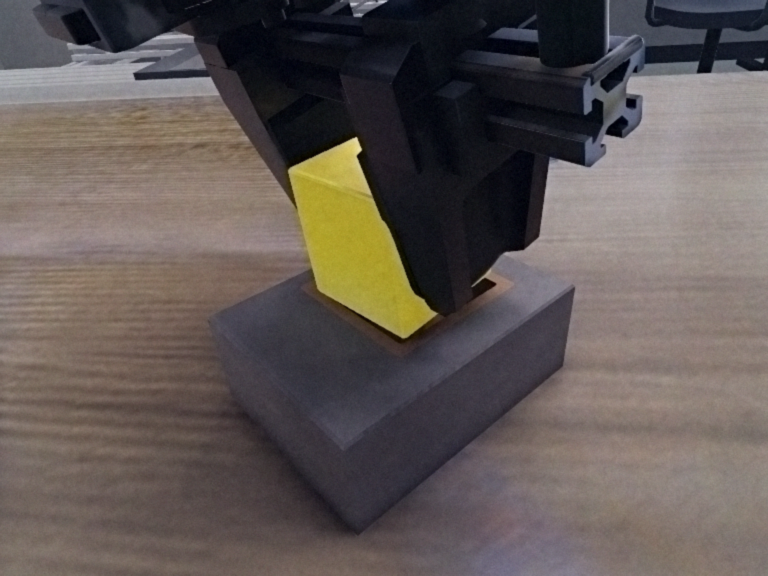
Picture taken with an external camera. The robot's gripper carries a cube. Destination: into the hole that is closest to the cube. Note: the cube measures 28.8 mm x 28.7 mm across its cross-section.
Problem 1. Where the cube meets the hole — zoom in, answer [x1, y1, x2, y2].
[250, 150, 600, 500]
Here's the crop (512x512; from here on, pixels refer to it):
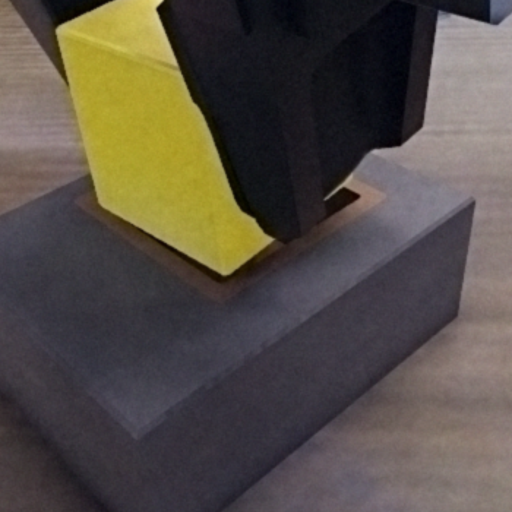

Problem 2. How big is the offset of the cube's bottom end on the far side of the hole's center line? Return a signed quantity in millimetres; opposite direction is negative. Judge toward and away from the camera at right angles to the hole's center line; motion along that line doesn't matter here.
-1

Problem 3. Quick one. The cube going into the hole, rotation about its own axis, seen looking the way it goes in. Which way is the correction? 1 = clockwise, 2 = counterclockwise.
1

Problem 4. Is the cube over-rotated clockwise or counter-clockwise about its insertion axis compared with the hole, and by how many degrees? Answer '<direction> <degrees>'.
counter-clockwise 3

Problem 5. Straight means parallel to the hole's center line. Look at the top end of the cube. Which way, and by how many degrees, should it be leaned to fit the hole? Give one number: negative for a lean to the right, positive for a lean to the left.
-4°

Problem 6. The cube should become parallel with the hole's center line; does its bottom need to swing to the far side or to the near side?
near side

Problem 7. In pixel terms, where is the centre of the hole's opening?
x=227, y=198

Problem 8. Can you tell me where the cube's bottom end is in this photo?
x=224, y=193

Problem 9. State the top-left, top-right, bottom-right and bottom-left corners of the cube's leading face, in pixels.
x=97, y=206, x=222, y=127, x=354, y=180, x=226, y=280

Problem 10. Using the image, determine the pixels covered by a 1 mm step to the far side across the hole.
3.5

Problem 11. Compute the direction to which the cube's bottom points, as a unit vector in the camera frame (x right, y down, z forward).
[0.13, 0.80, 0.58]

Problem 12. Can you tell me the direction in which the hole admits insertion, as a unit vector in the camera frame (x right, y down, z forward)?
[0.07, 0.83, 0.56]

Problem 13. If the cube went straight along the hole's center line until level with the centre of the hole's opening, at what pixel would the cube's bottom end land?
x=224, y=200

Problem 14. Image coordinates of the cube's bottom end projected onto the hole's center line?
x=226, y=191

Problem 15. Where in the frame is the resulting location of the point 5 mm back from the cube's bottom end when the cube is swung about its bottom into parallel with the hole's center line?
x=222, y=166
